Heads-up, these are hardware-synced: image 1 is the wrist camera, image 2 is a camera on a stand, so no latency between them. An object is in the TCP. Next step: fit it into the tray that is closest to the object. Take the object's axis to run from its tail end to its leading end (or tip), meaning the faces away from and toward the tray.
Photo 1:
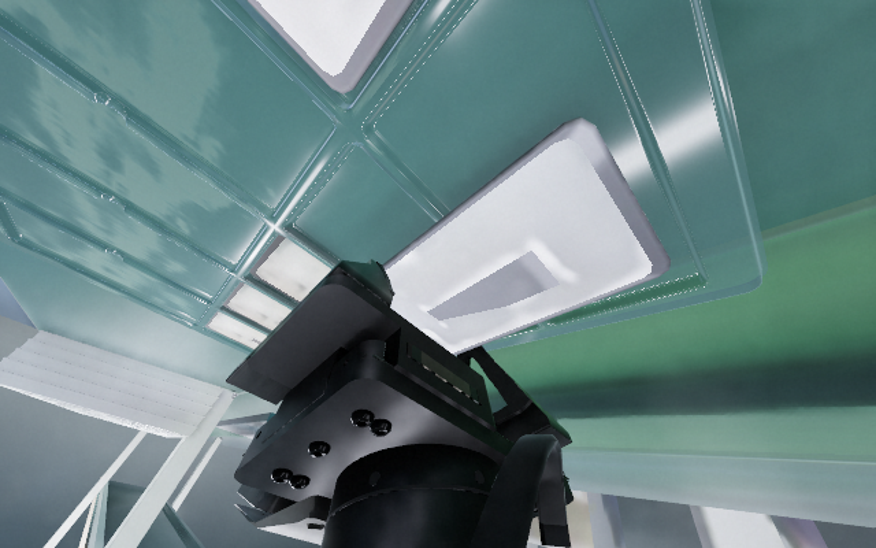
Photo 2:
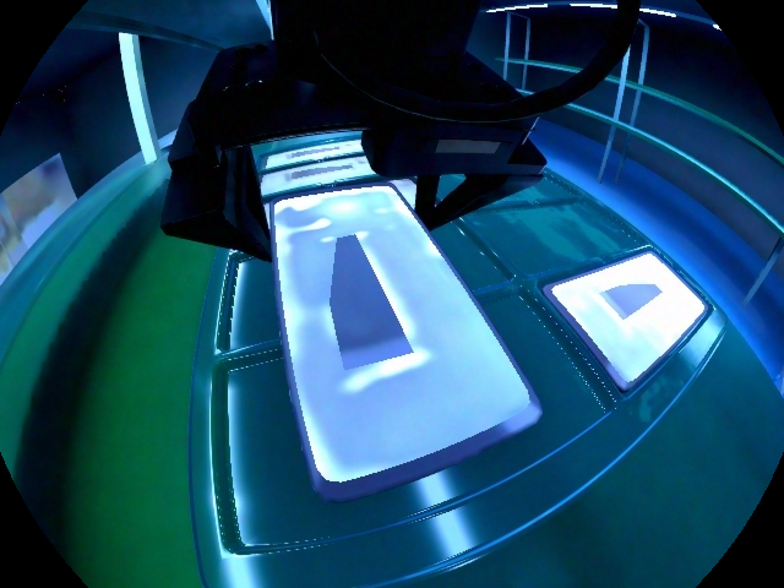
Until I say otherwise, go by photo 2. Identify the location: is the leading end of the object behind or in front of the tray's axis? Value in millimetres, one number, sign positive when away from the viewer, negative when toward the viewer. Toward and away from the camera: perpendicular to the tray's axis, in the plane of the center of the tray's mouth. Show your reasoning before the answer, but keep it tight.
Photo 2: leading end at (367, 280), tray at (380, 319)
Photo 1: leading end at (467, 288), tray at (471, 251)
Let g be the gap along the axis, d the offset away from photo 2's camera, and s the offset to the right in photo 2
s ≈ -4.8 mm
In photo 2 it looks 18.0 mm out along the axis: 0.66 g + 0.75 d + 0.02 s = 18.0
In photo 1 it looks 1.3 mm across the axis (right is positive): -0.84 d - 0.54 s = 1.3
Solving: g = 25.7 mm, d = 1.5 mm
So: 1.5

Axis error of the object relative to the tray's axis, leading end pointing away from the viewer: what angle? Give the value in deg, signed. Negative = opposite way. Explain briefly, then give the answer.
Leading end at (367, 280)
10 mm back along its center line: (368, 265)
If it were straight, that would be at (366, 263)
The difference has a component of 1.2 px toward the viewer
At about 1.4 px/mm, that's 1.2 / 1.4 = 0.9 mm
Its tail end leans asin(0.9 / 10) = 5° that way, so its leading end points away from the viewer
So: 5

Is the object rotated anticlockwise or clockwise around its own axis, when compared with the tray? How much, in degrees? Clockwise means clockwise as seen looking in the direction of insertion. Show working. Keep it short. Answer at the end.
Across its leading end, its midline runs from (276, 300) to (448, 265)
Matched to the tray, that would run from (276, 297) to (449, 267)
So it's rolled about 2° anticlockwise
So: anticlockwise, 2 deg

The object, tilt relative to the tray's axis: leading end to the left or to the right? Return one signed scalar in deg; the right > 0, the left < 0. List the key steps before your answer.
Leading end at (367, 280)
10 mm back along its center line: (368, 265)
If it were straight, that would be at (366, 263)
The difference has a component of 1.9 px to the right
At about 2.28 px/mm, that's 1.9 / 2.28 = 0.8 mm
Its tail end leans asin(0.8 / 10) = 5° that way, so its leading end points to the left
So: -5
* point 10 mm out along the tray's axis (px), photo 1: (469, 263)
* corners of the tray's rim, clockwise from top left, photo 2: (234, 254), (448, 211), (614, 410), (231, 551)
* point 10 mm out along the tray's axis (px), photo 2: (379, 306)
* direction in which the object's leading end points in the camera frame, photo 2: [-0.08, 0.66, 0.75]
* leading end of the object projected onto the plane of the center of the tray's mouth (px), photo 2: (371, 317)
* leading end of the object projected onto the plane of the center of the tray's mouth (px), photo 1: (472, 257)
